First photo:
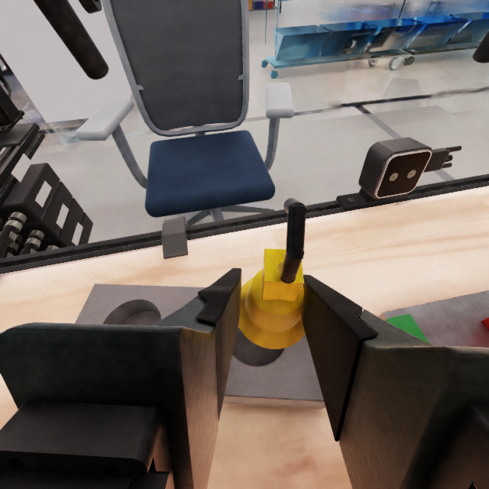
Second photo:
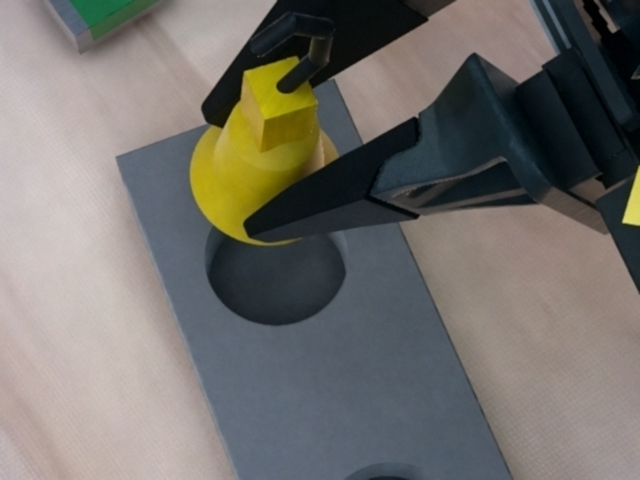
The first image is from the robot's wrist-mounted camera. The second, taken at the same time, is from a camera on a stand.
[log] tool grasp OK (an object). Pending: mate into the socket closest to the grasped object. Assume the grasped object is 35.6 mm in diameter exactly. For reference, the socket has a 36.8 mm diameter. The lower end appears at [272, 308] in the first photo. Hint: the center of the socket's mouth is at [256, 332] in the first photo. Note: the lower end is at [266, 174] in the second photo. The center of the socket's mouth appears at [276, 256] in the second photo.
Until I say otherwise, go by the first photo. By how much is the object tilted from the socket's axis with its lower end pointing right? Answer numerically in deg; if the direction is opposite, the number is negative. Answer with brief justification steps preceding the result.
Lower end at [272, 308]
50 mm back along its center line: [286, 253]
If it were straight, that would be at [283, 239]
The difference has a component of 3.7 px right
At about 3.41 px/mm, that's 3.7 / 3.41 = 1.1 mm
Its tail end leans asin(1.1 / 50) = 1° that way, so its lower end points left
Final answer: -1
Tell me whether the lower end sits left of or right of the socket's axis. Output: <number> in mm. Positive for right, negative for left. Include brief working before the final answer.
Lower end at [272, 308], socket at [256, 332]
Gap along the axis ≈ 37.8 mm
Pushed straight in, it lands at [268, 334]
Its miss has a component of 12.4 px right
Scale that way ≈ 1.69 px/mm
Offset = 12.4 / 1.69 = 7.3 mm
Final answer: 7.3
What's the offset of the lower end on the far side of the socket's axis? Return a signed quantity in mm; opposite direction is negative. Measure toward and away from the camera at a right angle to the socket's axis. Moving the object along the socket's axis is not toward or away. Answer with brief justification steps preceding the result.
The first photo: lower end at [272, 308], socket at [256, 332]
The second photo: lower end at [266, 174], socket at [276, 256]
Let g be the gap along the axis, d the offset away from the first photo's camera, and s the offset to the right in the first photo
s ≈ 7.3 mm
In the first photo it looks 11.0 mm out along the axis: 0.32 g + 0.95 d - 0.07 s = 11.0
In the second photo it looks 19.1 mm out along the axis: 0.32 g - 0.22 d + 0.92 s = 19.1
Solving: g = 38.2 mm, d = -0.7 mm
Final answer: -0.7
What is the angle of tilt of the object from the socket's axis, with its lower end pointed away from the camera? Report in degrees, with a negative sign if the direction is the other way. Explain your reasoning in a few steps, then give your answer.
Lower end at [272, 308]
50 mm back along its center line: [286, 253]
If it were straight, that would be at [283, 239]
The difference has a component of 13.3 px closer to the camera
At about 2.62 px/mm, that's 13.3 / 2.62 = 5.1 mm
Its tail end leans asin(5.1 / 50) = 6° that way, so its lower end points farther from the camera
Final answer: 6
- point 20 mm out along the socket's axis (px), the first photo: [256, 319]
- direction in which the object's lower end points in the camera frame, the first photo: [0.02, 0.54, 0.84]
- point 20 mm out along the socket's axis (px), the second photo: [274, 229]
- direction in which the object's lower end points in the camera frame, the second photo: [-0.10, 0.38, 0.92]
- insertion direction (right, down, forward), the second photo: [-0.01, 0.33, 0.94]
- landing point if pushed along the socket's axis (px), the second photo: [270, 230]
